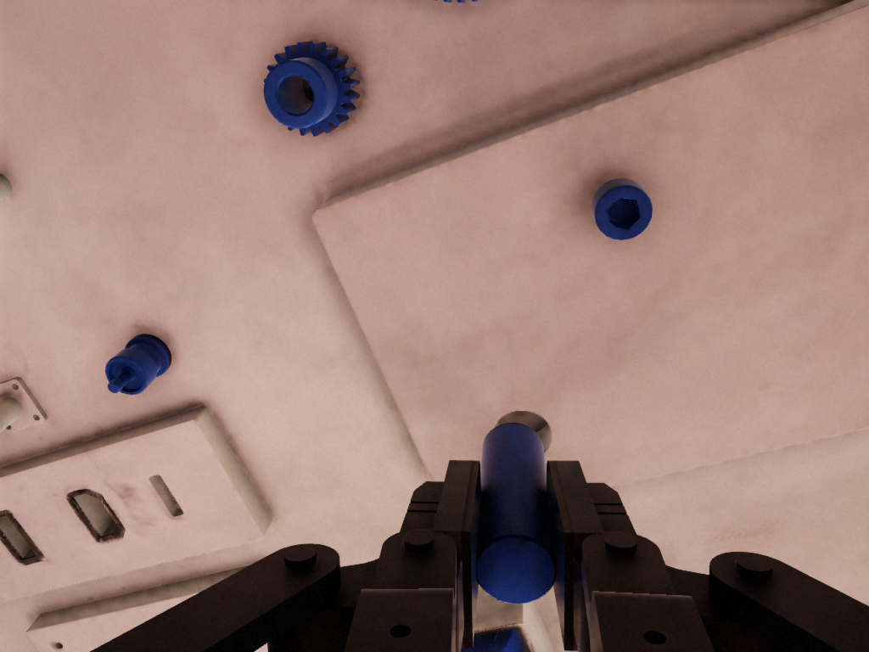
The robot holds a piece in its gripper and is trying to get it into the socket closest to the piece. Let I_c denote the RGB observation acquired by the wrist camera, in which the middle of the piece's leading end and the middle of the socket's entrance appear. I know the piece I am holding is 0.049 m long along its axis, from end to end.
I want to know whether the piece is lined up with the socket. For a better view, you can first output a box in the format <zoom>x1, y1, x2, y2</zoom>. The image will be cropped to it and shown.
<zoom>310, 232, 730, 652</zoom>
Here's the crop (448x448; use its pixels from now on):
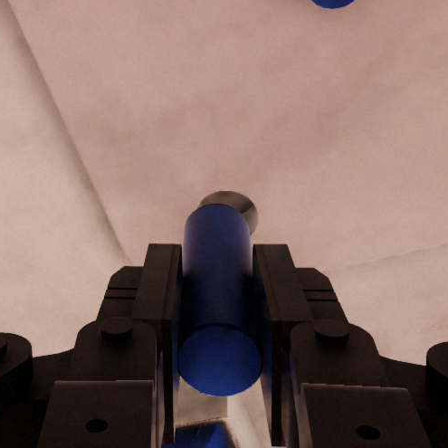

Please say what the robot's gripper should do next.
Tilt the piece's tail end 7° away from the viewer, pivoting on its leading end. Shift the piece 3 mm to the right and 8 mm away from the viewer. Then guide it straight in.
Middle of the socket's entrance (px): [226, 218]
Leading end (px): [216, 232]
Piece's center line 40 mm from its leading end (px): [218, 330]
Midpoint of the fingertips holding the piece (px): [218, 302]
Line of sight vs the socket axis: 33°
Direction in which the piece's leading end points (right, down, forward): [0.10, -0.31, 0.95]
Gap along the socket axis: 18 mm
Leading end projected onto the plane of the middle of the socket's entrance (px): [217, 193]
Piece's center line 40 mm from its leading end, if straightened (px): [214, 349]
